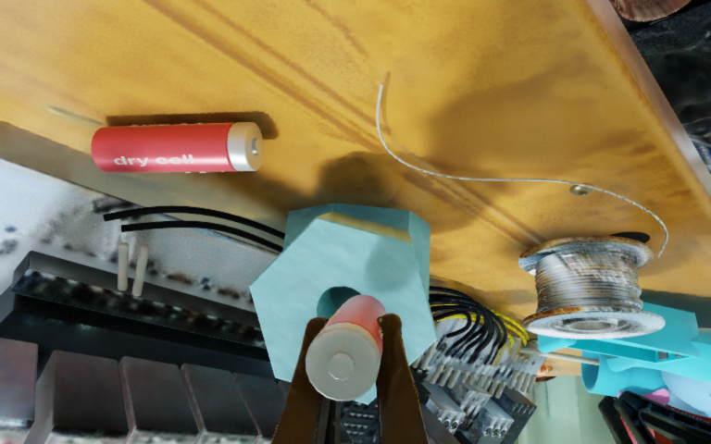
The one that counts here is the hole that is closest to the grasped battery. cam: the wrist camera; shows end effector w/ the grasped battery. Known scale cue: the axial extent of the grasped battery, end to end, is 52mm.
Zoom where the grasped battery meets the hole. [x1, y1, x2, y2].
[270, 270, 440, 440]
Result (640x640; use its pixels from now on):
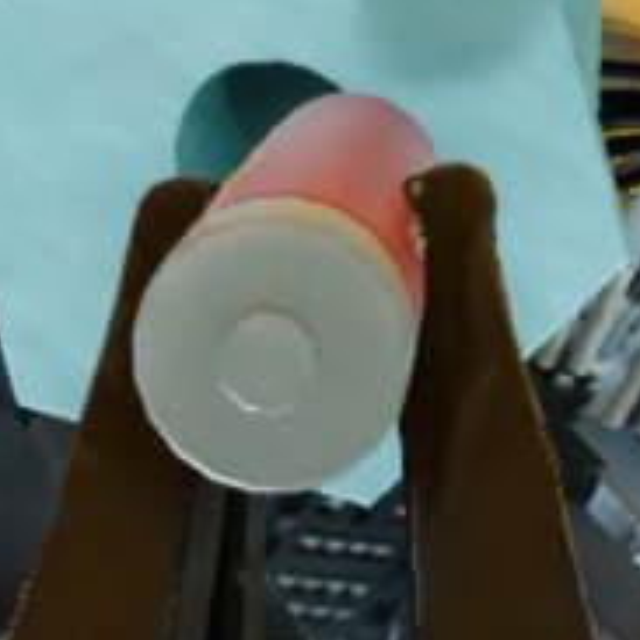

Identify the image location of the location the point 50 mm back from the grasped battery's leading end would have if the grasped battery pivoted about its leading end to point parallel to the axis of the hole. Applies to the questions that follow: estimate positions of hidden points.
(290, 435)

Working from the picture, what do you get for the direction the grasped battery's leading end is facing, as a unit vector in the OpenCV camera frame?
[0.10, 0.02, 0.99]

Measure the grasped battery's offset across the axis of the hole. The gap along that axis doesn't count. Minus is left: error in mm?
7 mm

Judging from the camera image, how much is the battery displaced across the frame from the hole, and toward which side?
7 mm toward the right

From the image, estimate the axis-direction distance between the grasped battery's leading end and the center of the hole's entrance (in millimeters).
5 mm

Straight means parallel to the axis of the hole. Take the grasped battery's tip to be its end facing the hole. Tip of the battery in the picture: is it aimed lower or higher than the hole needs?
lower

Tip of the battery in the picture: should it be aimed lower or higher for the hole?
higher

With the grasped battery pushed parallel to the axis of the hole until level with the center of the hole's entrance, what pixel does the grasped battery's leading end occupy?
(356, 164)

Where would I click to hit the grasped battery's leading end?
(351, 181)

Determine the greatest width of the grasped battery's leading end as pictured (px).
185 px

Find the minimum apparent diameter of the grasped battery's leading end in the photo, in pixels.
180 px

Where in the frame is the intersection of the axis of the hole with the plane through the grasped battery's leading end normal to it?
(264, 174)

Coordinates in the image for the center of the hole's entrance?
(271, 157)

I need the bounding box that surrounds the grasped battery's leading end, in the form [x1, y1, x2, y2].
[260, 90, 444, 273]

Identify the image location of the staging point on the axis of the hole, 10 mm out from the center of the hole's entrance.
(257, 189)

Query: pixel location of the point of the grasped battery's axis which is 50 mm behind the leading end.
(270, 354)
